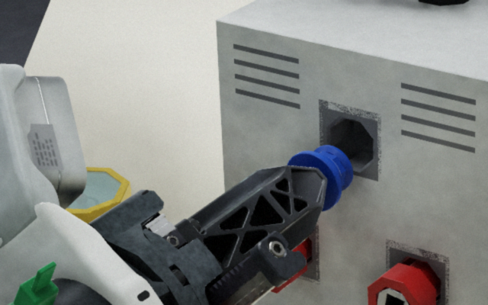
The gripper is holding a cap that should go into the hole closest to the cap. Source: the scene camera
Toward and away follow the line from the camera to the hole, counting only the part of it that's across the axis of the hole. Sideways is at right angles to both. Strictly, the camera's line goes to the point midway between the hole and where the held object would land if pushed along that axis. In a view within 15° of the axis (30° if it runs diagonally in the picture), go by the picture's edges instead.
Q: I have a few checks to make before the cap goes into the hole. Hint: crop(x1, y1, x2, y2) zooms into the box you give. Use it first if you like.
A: crop(270, 50, 420, 200)
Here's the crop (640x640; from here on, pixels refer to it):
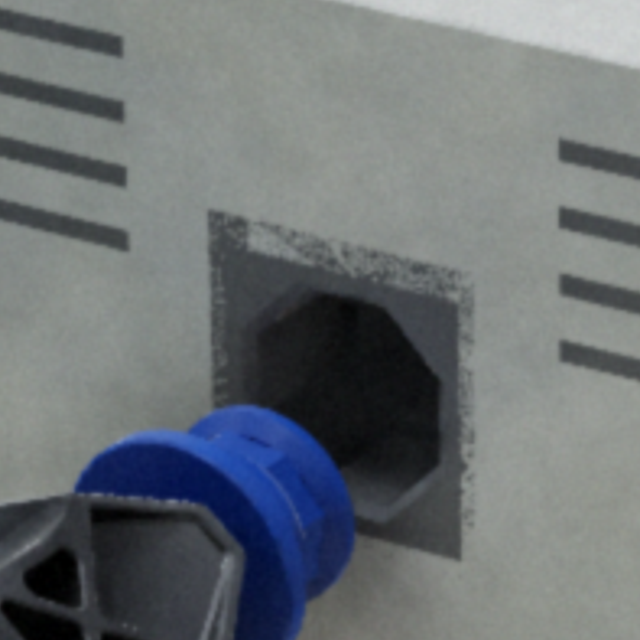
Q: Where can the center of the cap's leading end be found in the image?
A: [279, 494]
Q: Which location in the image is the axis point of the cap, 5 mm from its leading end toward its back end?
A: [246, 517]
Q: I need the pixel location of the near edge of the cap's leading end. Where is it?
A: [342, 454]
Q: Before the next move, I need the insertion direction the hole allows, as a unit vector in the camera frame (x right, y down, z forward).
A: [0.60, -0.36, 0.72]
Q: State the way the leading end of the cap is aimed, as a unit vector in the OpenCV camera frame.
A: [0.59, -0.39, 0.71]
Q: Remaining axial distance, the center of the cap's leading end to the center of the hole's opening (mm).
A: 7.6 mm
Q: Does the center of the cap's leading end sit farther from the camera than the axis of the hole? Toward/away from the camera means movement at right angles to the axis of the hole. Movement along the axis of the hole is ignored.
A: yes
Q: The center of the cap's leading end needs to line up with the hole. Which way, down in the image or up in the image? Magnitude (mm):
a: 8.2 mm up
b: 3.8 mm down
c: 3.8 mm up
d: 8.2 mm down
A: c
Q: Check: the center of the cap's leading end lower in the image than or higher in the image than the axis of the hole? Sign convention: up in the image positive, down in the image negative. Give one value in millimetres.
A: -3.8
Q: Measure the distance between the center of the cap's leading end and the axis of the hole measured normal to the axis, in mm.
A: 6.3
